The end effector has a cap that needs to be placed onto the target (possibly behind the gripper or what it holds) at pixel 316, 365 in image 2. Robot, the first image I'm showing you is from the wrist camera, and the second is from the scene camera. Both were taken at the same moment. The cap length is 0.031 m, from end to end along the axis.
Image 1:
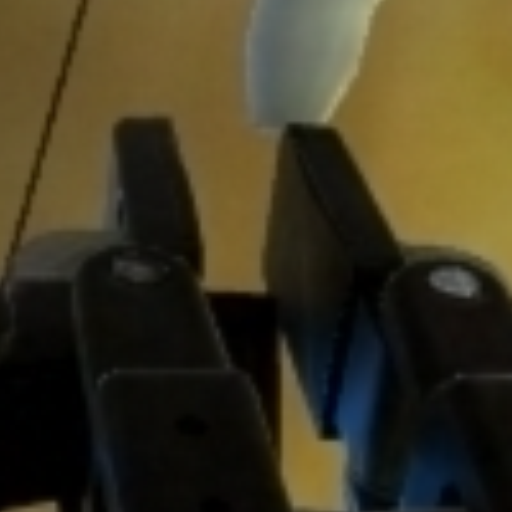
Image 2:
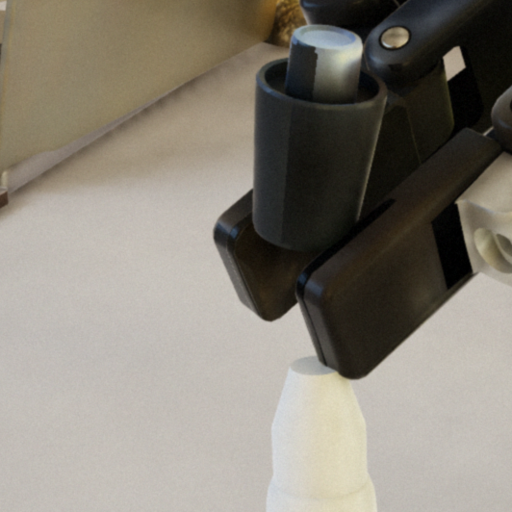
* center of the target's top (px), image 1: (281, 134)
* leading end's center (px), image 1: (216, 291)
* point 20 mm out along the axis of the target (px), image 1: (239, 291)
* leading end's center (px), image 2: (303, 229)
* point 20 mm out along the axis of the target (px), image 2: (312, 238)
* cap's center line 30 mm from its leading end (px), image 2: (327, 39)
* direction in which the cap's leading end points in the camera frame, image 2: [-0.12, 0.88, 0.45]
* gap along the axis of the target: 20.7 mm
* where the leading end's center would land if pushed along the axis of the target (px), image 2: (308, 358)
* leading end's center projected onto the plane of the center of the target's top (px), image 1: (260, 127)
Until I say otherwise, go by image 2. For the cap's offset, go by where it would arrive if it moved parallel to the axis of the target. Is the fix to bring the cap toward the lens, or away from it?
Toward the lens, 2.9 mm.
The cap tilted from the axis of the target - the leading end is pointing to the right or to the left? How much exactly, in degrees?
left, 8°
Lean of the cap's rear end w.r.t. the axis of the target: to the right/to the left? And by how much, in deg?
right, 8°
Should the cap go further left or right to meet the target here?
right
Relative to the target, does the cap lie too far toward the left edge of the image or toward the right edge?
It lies too far toward the left edge.
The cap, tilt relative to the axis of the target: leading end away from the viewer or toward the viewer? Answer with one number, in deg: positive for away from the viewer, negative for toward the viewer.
9
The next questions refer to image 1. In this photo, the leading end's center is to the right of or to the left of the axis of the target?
left
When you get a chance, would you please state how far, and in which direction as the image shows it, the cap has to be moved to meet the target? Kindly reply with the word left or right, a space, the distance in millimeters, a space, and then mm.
right 2.7 mm
